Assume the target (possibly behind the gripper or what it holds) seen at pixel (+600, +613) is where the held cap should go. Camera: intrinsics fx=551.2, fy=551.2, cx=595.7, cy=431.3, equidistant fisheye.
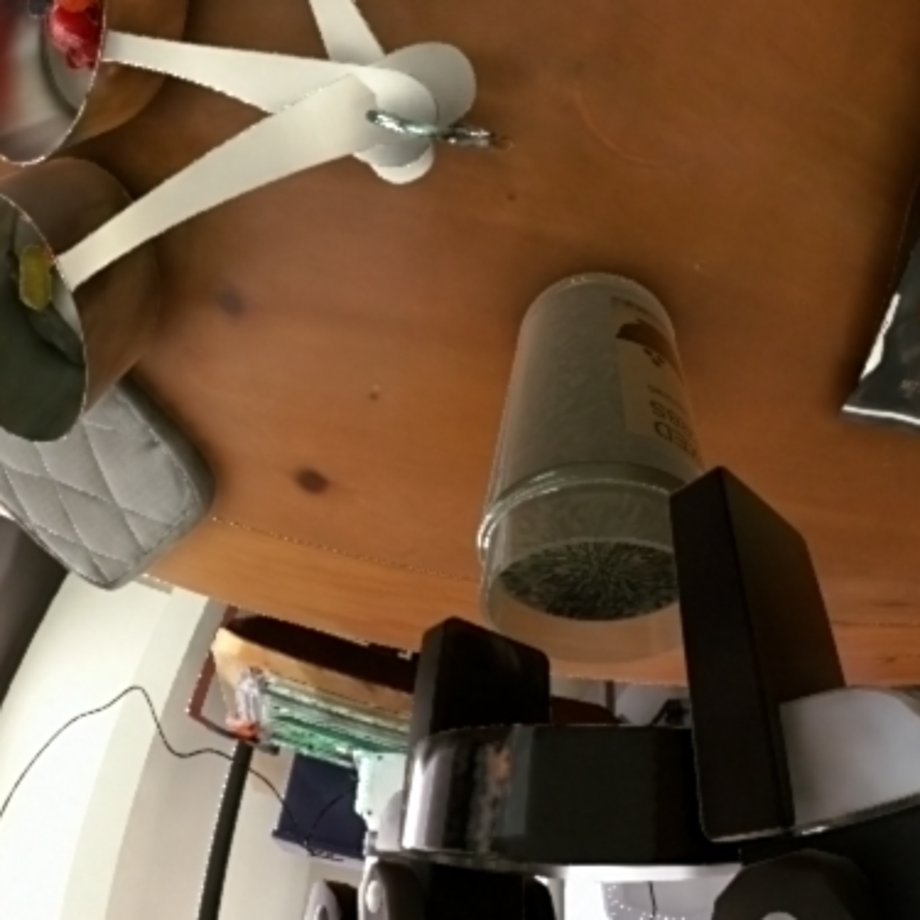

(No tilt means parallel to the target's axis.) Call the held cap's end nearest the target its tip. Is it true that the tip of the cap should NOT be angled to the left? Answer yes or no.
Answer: no
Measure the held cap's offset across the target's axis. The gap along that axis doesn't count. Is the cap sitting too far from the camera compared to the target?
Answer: No
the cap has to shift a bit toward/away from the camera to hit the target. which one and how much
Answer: away, 11 mm
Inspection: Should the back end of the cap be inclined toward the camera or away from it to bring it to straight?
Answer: The back end should be inclined 3° toward the camera.
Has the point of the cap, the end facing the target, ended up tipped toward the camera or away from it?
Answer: Toward the camera
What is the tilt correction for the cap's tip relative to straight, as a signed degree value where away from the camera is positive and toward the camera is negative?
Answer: +3°
